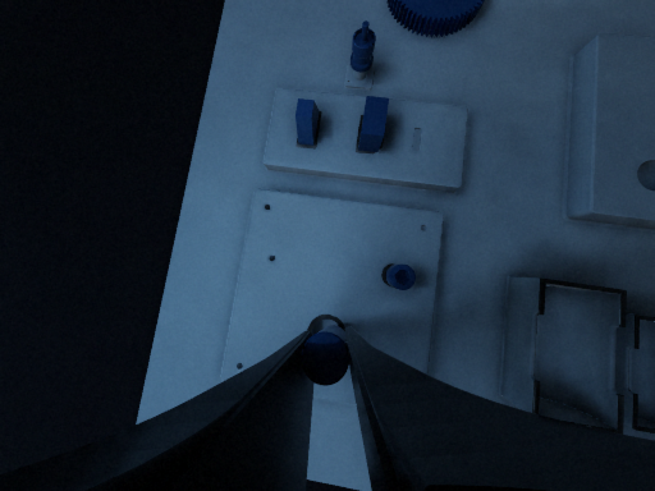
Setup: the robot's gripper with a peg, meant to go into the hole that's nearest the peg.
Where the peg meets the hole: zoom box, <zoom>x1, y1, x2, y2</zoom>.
<zoom>260, 310, 410, 460</zoom>
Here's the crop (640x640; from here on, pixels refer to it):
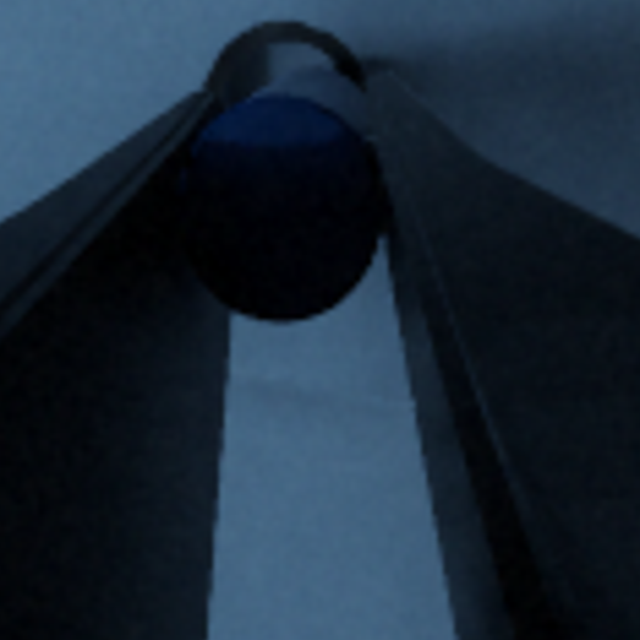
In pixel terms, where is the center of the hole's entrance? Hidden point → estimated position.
(287, 109)
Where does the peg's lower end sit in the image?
(314, 132)
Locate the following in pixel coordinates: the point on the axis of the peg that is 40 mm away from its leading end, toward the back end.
(288, 186)
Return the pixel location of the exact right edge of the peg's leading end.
(377, 141)
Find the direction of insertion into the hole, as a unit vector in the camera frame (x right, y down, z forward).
[0.05, 0.10, 0.99]
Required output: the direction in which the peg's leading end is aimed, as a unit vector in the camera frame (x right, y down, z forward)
[0.08, 0.30, 0.95]
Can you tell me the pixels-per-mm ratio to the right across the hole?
7.8
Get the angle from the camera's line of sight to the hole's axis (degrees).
17 deg
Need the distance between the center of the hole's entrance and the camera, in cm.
12.9 cm
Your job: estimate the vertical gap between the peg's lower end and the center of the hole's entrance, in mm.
2.2 mm
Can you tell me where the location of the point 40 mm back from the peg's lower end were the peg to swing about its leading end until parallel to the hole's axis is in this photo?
(304, 295)
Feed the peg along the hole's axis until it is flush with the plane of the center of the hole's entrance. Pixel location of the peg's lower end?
(314, 127)
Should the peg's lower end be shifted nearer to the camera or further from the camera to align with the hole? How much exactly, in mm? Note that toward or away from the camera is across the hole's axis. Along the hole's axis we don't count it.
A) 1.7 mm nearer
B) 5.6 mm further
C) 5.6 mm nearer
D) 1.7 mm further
A
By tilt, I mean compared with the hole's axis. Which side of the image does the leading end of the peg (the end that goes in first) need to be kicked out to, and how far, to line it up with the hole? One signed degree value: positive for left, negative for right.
3°
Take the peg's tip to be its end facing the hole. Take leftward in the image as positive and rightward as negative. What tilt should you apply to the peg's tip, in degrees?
3°
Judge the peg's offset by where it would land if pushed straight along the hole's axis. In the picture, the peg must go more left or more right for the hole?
More left
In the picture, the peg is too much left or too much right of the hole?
Too much right
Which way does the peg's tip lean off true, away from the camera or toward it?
Away
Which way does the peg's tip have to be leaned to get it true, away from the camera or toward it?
Toward
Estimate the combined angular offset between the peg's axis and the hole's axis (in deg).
12 deg
